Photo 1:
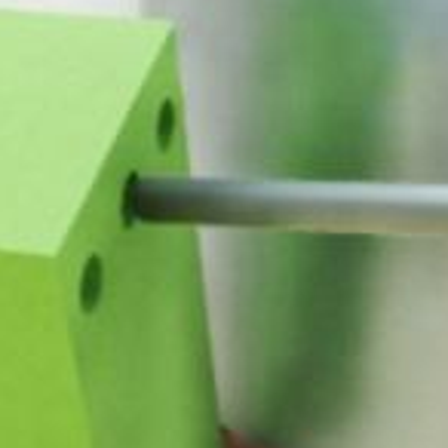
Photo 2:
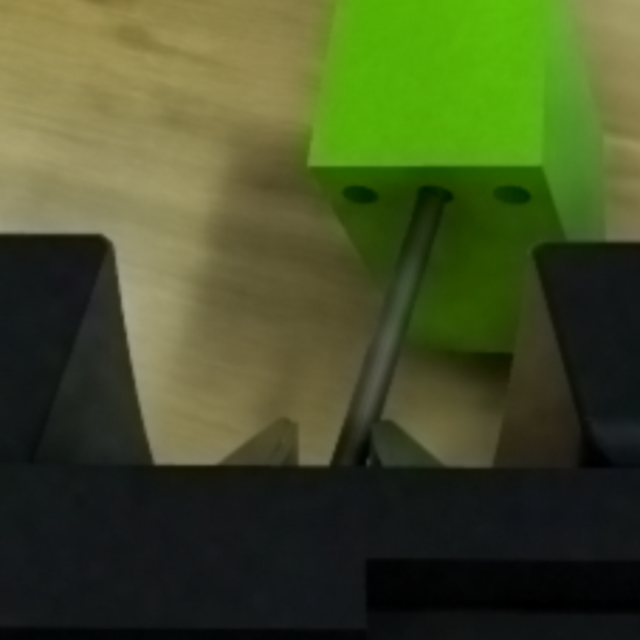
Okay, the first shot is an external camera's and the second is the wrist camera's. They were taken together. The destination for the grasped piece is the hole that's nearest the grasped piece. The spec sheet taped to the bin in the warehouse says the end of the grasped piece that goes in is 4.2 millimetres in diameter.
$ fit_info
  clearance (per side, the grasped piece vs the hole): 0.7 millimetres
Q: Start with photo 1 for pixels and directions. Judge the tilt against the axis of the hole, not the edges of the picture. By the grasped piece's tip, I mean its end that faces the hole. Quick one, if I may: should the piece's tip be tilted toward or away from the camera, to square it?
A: Toward

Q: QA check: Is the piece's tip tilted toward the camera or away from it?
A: The tip is tilted 13.1° away from the camera.
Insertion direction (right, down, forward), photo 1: [-0.95, -0.08, 0.29]
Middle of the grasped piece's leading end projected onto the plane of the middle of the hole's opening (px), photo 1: (129, 198)
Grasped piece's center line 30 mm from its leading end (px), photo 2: (370, 394)
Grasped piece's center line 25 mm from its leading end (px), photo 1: (394, 208)
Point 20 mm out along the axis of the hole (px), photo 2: (420, 335)
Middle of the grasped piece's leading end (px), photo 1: (136, 199)
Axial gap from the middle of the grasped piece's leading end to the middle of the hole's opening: 0.1 cm
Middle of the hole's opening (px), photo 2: (434, 194)
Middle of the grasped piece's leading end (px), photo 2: (432, 198)
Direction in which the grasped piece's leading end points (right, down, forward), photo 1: [-0.87, 0.01, 0.49]
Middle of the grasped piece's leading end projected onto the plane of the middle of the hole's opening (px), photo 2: (432, 193)

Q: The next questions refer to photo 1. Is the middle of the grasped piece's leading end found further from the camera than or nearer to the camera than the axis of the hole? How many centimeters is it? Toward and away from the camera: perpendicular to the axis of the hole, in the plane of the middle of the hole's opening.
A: 0.0 cm
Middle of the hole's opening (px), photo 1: (130, 200)
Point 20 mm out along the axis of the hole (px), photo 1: (345, 223)
